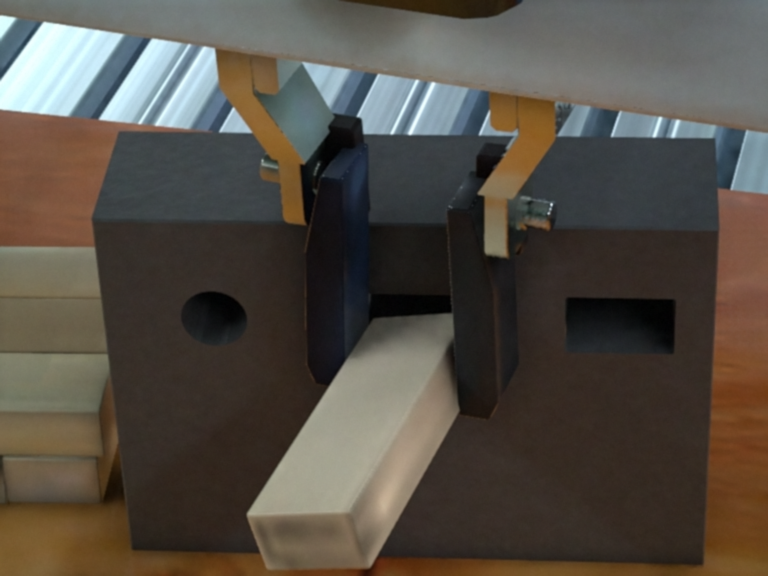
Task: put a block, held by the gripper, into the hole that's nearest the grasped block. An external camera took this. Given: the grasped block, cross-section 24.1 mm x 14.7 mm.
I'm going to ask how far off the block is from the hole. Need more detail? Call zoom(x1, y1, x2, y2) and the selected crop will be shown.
zoom(220, 186, 610, 576)
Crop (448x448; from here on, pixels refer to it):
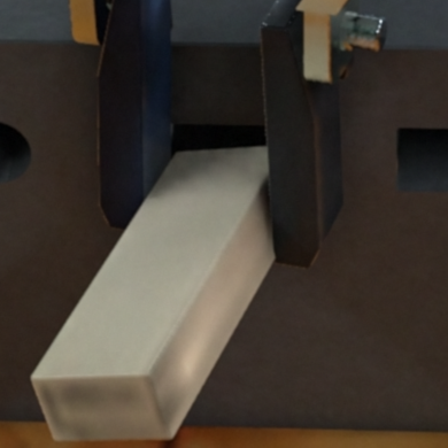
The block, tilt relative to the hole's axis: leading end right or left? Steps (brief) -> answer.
Leading end at (240, 178)
50 mm back along its center line: (150, 326)
If it were straight, that would be at (222, 339)
The difference has a component of 72.9 px left
At about 5.46 px/mm, that's 72.9 / 5.46 = 13.4 mm
Its rear end leans asin(13.4 / 50) = 16° that way, so its leading end points right
So: right
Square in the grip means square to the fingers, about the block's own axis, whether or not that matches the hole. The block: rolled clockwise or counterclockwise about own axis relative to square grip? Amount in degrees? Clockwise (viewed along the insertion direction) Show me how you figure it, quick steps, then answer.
Across its leading end, its midline runs from (185, 181) to (296, 175)
Square in the fingers, that would run from (183, 169) to (298, 188)
So it's rolled about 14° counterclockwise
So: 14° counterclockwise
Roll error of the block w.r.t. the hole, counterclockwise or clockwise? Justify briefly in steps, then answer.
Across its leading end, its midline runs from (185, 181) to (296, 175)
Matched to the hole, that would run from (183, 168) to (298, 189)
So it's rolled about 16° counterclockwise
So: counterclockwise
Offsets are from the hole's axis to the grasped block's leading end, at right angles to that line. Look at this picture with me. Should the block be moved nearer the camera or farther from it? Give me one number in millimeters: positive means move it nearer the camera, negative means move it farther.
-1.3 mm
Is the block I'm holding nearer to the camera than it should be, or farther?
It's nearer than it should be.
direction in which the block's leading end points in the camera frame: [0.34, -0.53, 0.78]
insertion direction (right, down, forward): [0.08, -0.57, 0.82]
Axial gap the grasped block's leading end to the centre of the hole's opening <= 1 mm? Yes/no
no
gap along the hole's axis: 8.5 mm
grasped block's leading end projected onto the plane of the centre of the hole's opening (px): (243, 153)
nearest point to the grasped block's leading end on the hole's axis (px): (221, 181)
